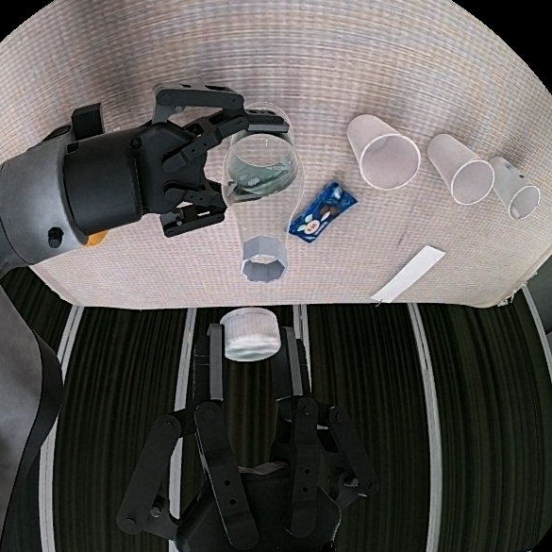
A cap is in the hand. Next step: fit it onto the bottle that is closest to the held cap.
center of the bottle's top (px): (263, 269)
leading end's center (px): (248, 323)
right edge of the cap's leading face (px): (276, 320)
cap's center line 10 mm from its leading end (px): (249, 339)
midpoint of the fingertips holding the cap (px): (249, 342)
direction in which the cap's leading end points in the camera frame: [-0.10, -0.83, 0.54]
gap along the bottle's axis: 24 mm
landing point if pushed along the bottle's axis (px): (249, 287)
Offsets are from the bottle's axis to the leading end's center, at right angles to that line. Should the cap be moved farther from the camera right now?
No
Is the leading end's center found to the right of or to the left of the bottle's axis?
left
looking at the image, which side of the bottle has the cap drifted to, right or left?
left
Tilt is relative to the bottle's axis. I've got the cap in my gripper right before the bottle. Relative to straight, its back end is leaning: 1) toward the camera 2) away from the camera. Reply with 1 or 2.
1
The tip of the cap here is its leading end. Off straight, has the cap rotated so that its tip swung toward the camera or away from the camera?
Away from the camera
